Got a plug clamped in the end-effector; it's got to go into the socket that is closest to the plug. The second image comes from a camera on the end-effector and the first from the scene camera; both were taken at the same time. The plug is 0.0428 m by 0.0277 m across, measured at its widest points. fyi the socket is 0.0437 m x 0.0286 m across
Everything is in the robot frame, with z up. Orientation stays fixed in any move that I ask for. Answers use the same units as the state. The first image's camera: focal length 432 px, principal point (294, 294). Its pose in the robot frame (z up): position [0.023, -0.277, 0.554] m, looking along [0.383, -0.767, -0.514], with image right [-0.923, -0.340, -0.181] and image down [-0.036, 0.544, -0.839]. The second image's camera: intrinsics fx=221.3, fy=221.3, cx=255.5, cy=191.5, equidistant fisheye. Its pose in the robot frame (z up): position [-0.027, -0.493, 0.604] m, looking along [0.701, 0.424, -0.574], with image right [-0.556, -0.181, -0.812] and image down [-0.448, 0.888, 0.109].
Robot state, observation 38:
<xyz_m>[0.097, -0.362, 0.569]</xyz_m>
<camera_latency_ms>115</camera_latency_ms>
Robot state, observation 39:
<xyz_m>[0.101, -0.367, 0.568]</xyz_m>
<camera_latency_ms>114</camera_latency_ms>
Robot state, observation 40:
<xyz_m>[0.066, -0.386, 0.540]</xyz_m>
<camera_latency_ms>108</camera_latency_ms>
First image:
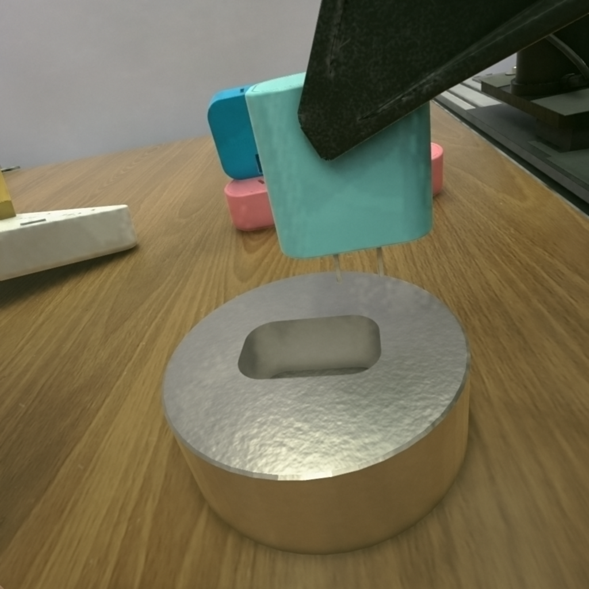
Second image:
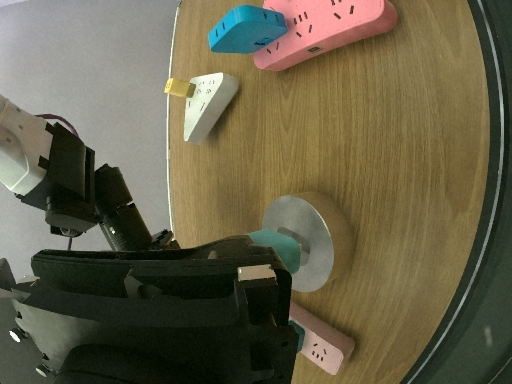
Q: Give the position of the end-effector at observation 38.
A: [0.097, -0.362, 0.569]

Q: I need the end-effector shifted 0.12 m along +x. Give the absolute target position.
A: [0.186, -0.386, 0.540]
